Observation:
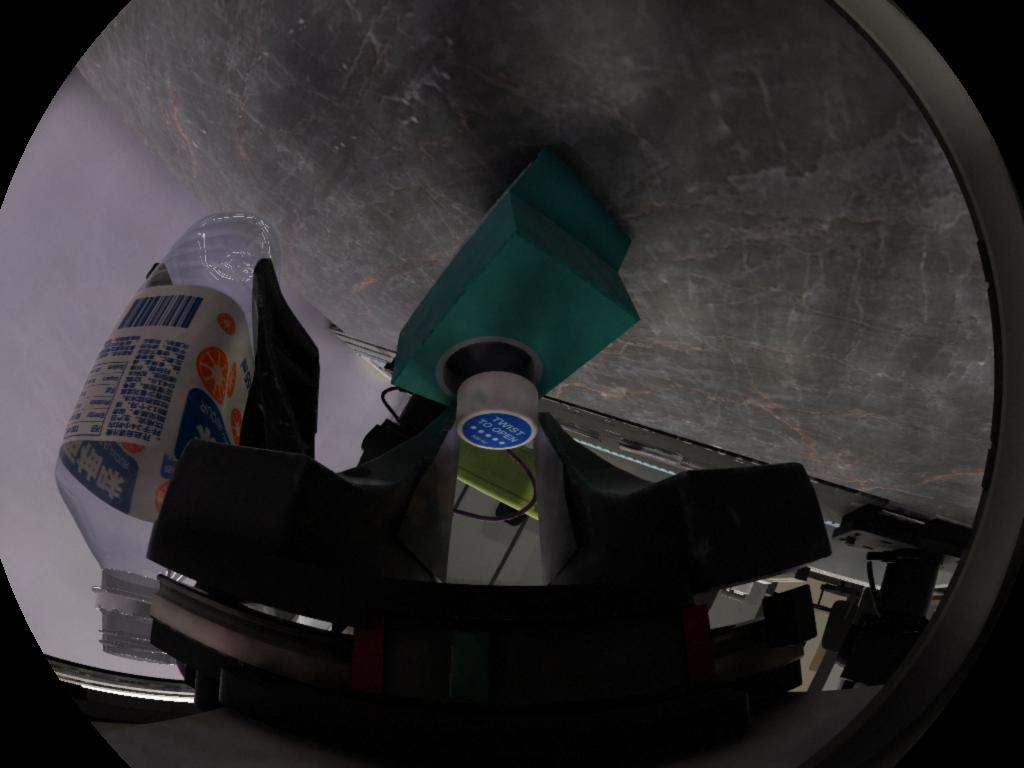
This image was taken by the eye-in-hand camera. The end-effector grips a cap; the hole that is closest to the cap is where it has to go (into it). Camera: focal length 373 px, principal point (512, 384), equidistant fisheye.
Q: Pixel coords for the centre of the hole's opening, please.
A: (489, 375)

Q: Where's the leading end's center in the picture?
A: (497, 396)

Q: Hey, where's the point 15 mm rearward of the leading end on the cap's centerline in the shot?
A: (496, 430)

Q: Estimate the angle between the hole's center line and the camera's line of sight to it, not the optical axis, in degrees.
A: 49°

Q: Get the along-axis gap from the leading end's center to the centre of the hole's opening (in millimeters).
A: 1.5 mm

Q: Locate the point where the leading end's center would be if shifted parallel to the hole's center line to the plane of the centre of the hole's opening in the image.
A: (497, 393)

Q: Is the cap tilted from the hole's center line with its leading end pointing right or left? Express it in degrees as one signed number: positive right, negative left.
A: 4

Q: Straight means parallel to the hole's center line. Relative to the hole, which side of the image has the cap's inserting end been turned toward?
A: Right

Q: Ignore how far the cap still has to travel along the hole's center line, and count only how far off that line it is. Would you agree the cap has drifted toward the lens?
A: No

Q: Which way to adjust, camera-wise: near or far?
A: Near.

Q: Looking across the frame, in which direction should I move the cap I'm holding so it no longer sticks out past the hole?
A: To the left.

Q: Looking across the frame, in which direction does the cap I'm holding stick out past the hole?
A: To the right.

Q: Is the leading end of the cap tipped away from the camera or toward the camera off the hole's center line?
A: Toward
